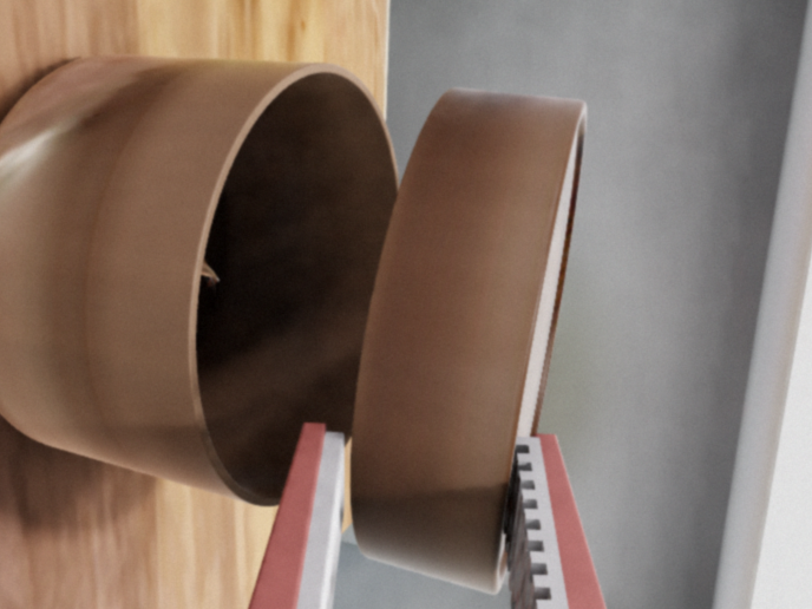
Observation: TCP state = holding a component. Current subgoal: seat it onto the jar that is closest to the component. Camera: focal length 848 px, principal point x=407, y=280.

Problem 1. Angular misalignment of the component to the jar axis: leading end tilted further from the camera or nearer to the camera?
Nearer

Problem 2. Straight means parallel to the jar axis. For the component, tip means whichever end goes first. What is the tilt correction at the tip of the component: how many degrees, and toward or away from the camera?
8° away from the camera

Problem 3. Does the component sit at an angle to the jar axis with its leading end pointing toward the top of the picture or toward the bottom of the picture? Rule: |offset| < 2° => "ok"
ok

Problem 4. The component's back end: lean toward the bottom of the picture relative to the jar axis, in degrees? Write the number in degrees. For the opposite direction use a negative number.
1
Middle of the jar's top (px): x=320, y=287
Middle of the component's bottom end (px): x=424, y=322
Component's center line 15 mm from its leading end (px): x=494, y=335
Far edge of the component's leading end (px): x=458, y=324
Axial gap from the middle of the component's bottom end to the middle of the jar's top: 25.4 mm
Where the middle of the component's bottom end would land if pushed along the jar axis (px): x=317, y=304
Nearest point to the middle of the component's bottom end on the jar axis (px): x=428, y=304
